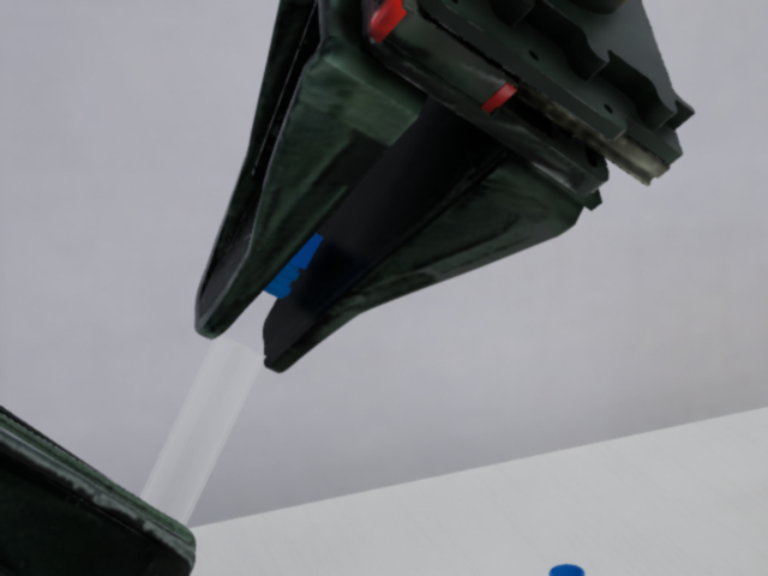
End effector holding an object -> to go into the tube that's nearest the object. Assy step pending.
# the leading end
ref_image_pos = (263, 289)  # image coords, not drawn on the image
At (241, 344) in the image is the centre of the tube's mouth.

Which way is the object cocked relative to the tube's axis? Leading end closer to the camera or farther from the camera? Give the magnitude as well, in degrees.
farther, 7°

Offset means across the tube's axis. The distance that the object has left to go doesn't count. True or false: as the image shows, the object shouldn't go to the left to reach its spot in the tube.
True
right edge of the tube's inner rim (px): (264, 355)
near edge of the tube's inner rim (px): (241, 344)
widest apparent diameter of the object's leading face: 49 px
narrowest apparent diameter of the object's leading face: 3 px
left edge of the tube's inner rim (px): (218, 333)
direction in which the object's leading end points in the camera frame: [-0.47, 0.88, 0.01]
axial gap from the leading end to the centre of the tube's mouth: 13.4 mm
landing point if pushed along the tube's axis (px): (238, 343)
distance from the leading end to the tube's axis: 2.6 mm
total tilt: 8°
